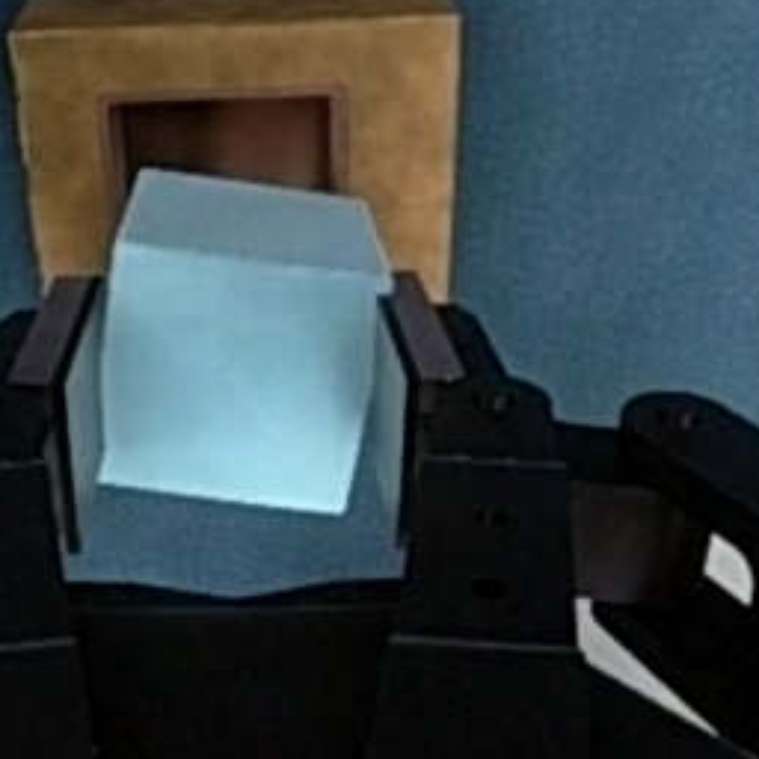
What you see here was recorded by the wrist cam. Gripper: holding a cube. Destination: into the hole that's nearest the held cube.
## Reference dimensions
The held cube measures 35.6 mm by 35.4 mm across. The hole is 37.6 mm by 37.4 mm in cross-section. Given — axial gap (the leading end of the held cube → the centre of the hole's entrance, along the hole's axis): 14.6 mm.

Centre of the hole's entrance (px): (227, 201)
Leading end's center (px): (237, 287)
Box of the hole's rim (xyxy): [106, 94, 338, 298]
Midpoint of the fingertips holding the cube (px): (236, 355)
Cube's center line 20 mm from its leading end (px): (236, 337)
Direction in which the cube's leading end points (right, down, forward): [0.03, -0.26, 0.97]
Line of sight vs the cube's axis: 20.9°
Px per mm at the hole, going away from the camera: 5.3
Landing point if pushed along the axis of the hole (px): (237, 243)
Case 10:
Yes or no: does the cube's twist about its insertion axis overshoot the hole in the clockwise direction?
Yes
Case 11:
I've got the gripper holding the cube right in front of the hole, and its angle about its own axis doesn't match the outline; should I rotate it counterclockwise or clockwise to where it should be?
Rotate it 10.5° counterclockwise.
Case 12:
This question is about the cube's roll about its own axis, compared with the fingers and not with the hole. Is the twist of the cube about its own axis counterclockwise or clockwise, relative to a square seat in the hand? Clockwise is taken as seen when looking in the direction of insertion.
Clockwise
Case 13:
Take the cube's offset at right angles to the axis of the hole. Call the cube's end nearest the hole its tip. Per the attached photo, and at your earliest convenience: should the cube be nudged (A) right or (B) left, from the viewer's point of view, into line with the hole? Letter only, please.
B
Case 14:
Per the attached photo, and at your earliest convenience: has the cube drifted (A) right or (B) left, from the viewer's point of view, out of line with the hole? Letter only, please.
A
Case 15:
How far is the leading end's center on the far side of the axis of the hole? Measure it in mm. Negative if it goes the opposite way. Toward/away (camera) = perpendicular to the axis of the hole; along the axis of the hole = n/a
8.1
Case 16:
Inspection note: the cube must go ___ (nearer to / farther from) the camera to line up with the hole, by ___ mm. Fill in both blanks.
Nearer to, 8.1 mm
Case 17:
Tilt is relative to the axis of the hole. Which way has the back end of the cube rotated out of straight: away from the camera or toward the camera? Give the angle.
Toward the camera, 10.7°
